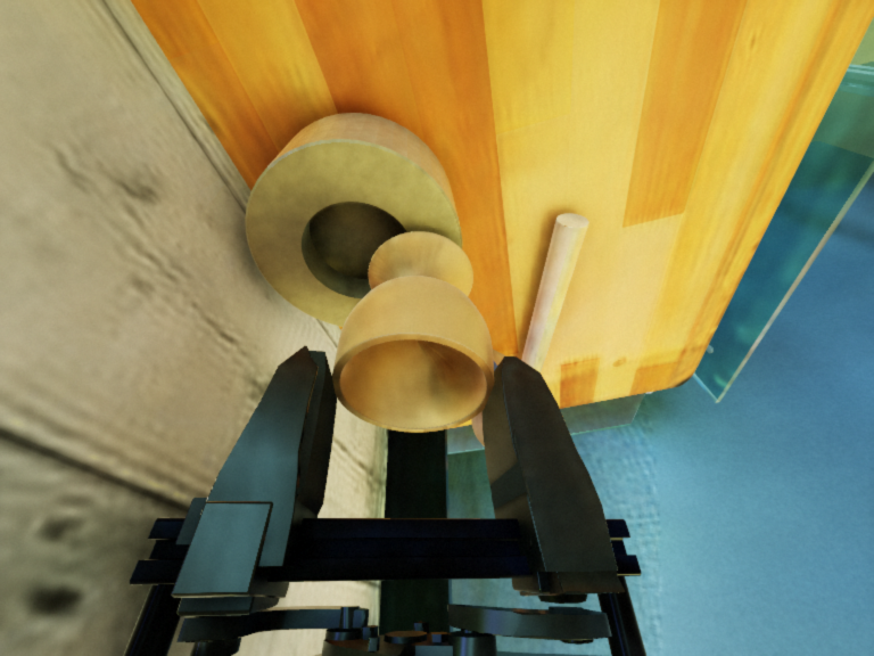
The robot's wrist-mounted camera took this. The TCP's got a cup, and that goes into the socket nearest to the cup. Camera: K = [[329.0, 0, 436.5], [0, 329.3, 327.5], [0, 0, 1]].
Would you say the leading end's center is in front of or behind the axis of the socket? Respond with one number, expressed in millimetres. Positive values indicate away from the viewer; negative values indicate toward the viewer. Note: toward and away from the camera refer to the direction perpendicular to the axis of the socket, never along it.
+5.7
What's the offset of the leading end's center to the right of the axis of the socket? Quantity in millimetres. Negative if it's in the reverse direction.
+25.4
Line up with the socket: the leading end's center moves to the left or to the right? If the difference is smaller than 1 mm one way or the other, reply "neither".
left
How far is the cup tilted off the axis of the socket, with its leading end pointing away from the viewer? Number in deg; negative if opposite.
0
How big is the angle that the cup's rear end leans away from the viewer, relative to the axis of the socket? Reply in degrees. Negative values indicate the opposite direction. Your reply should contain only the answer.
0
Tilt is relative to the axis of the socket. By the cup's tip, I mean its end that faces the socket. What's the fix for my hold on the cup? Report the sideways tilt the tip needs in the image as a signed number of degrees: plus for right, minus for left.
-4°
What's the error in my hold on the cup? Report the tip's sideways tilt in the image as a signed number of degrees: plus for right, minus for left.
4°
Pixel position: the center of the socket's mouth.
(359, 255)
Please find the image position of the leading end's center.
(421, 277)
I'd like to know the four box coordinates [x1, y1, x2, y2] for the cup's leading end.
[369, 229, 472, 315]
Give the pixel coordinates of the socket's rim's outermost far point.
(359, 298)
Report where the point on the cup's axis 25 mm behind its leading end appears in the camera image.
(418, 316)
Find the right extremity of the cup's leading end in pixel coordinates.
(471, 283)
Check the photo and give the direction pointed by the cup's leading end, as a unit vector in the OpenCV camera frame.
[0.00, -0.68, 0.73]
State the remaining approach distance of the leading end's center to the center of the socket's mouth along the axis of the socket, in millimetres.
2.9 mm
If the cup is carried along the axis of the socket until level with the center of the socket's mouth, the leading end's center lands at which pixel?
(420, 273)
